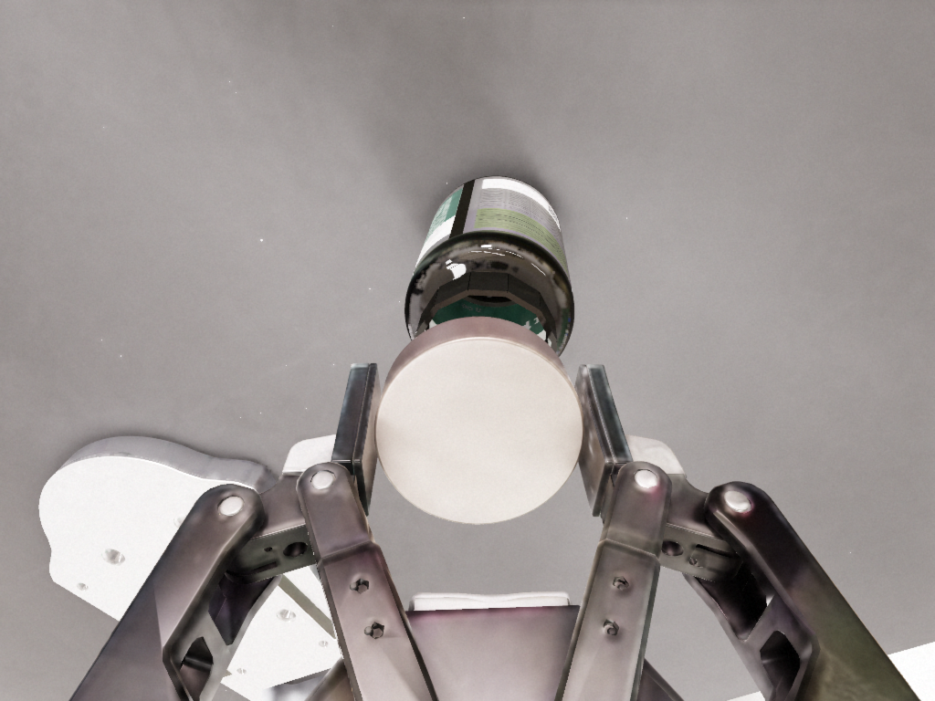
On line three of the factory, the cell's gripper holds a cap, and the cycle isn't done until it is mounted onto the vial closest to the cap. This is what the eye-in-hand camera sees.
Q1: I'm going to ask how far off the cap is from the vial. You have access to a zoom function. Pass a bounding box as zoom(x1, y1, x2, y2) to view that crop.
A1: zoom(370, 200, 670, 500)
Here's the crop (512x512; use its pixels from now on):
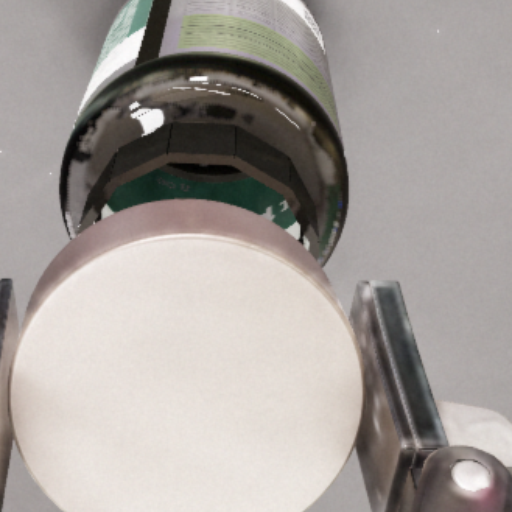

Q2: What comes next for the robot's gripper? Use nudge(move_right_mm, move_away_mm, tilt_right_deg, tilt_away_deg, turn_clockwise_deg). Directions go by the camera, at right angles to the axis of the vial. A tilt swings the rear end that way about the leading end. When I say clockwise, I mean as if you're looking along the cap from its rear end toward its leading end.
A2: nudge(1.0, 1.8, -4, 10, 0)

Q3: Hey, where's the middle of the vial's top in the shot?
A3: (197, 263)

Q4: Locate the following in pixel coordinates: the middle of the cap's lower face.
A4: (183, 352)

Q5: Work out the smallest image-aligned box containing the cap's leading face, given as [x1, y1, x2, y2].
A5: [21, 197, 344, 491]

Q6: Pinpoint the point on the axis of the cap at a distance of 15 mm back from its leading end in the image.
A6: (186, 395)

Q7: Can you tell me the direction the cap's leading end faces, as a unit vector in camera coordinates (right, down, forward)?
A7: [-0.02, -0.35, 0.94]

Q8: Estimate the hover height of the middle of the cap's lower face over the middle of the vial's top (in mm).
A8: 32.8 mm

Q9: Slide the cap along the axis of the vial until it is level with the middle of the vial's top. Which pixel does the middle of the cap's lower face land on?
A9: (192, 254)

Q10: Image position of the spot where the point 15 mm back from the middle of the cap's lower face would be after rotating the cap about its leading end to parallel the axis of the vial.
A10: (177, 409)
